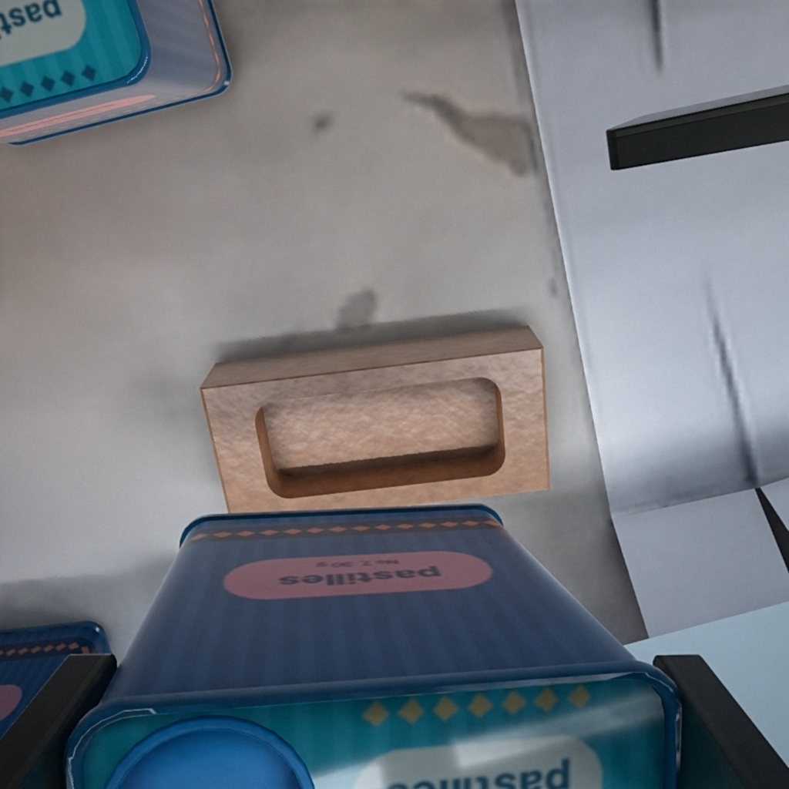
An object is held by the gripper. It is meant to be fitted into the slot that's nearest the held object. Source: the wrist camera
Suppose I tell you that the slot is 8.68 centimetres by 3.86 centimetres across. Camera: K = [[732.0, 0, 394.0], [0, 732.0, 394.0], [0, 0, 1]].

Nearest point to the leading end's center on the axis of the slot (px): (382, 564)
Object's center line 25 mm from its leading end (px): (353, 610)
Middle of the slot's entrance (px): (381, 439)
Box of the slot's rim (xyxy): [250, 374, 506, 501]
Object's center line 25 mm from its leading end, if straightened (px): (341, 637)
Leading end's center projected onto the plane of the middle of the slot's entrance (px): (355, 445)

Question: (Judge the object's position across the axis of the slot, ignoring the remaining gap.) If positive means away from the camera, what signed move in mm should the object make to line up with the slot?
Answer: -2.7 mm

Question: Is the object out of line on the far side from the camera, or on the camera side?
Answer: On the far side from the camera, 2.7 mm.
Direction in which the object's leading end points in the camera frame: [-0.13, -0.10, 0.99]
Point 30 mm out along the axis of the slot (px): (381, 479)

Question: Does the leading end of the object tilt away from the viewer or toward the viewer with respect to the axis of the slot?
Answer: Away
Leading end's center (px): (346, 572)

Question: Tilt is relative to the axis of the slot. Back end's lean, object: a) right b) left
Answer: a

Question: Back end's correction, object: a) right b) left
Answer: b
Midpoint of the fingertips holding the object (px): (384, 670)

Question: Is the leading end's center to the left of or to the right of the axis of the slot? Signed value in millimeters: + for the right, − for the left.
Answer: -9.2

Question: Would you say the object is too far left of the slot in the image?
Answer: Yes

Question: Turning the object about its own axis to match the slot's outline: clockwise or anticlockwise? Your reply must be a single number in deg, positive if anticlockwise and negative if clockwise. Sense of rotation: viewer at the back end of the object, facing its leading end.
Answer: 7

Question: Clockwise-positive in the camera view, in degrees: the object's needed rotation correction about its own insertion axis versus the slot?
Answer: -7°
